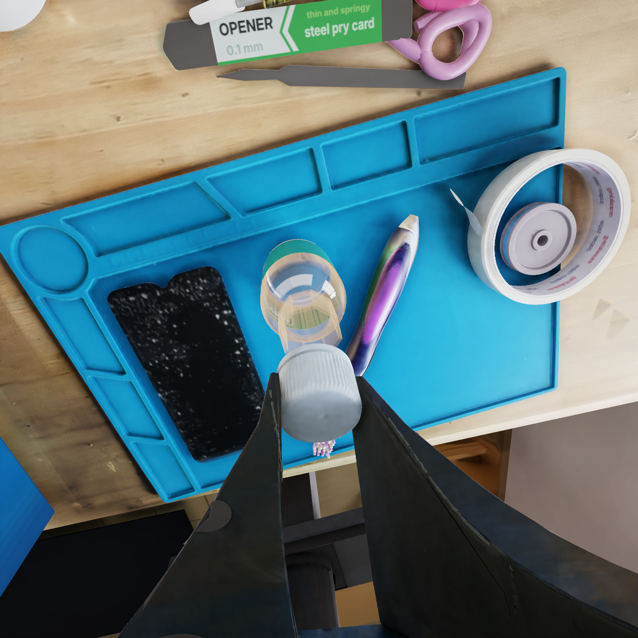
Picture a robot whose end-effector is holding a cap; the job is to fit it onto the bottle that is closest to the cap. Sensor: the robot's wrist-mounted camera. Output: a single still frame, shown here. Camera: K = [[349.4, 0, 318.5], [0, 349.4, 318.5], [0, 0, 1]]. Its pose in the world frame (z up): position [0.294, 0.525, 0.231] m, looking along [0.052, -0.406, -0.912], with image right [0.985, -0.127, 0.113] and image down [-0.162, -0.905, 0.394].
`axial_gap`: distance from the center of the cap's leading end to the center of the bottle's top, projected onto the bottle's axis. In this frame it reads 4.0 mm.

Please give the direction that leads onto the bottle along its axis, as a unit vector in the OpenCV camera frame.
[-0.11, -0.39, 0.91]

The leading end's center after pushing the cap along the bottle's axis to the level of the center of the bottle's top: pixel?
(313, 368)

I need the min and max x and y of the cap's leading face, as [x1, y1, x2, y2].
[276, 343, 352, 399]

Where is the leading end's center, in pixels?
(314, 373)

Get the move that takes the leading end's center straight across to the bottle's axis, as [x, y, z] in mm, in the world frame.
[1.0, 15.6, 0.0]

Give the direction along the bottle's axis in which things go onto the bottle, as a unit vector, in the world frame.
[0.00, 0.00, -1.00]

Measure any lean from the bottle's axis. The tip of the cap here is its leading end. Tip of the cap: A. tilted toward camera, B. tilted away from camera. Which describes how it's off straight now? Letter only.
A

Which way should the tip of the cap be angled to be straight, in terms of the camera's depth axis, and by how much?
Away from the camera, 11°

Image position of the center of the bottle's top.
(310, 335)

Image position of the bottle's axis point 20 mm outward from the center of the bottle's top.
(316, 360)

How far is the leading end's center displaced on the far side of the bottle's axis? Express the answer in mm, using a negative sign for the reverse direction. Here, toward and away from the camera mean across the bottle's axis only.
16

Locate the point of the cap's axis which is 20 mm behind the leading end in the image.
(319, 410)

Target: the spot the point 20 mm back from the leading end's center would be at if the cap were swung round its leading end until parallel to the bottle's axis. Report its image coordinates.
(320, 402)
